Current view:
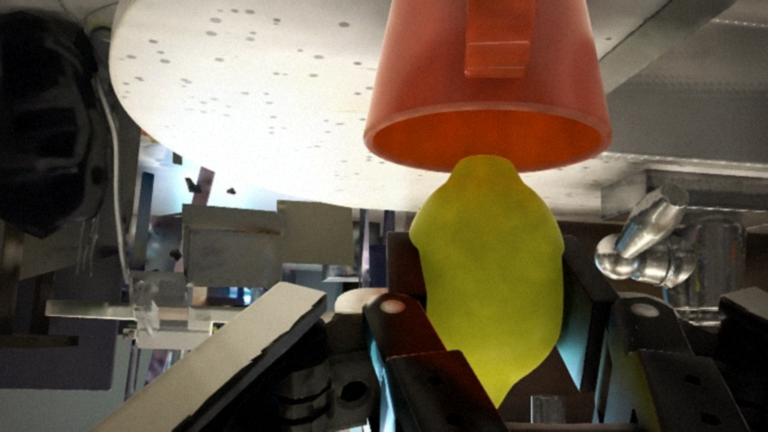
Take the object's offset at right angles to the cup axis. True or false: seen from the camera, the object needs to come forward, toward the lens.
True
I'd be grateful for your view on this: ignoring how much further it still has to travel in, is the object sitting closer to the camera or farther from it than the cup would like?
farther
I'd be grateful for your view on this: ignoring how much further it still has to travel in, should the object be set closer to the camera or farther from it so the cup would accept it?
closer
